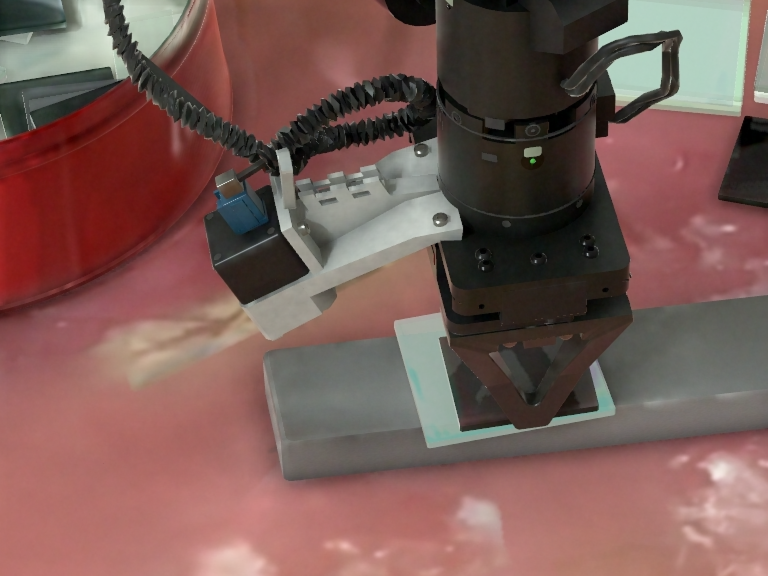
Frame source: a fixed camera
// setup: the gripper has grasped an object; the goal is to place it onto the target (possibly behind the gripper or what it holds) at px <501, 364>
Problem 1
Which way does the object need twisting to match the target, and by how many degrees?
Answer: Counterclockwise, 2.5°

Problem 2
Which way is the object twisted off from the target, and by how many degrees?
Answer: Clockwise, 2.5°
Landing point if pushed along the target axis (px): (519,380)
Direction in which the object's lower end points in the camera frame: [0.03, 0.72, 0.69]
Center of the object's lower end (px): (519,376)
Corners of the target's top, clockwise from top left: (389,320), (571,288), (617,410), (427,443)

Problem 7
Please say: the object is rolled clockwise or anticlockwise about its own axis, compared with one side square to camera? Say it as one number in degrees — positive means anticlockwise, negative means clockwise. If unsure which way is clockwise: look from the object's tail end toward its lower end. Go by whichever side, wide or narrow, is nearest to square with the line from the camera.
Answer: 11.6

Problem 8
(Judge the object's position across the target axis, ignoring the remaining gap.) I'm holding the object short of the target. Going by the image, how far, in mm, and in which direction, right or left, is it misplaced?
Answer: 7.2 mm, right

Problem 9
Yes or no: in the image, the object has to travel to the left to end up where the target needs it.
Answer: Yes

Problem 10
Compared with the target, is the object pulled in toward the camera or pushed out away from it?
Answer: Pulled in

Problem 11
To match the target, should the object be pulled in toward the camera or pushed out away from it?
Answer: Pushed out
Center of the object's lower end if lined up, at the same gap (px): (501,360)
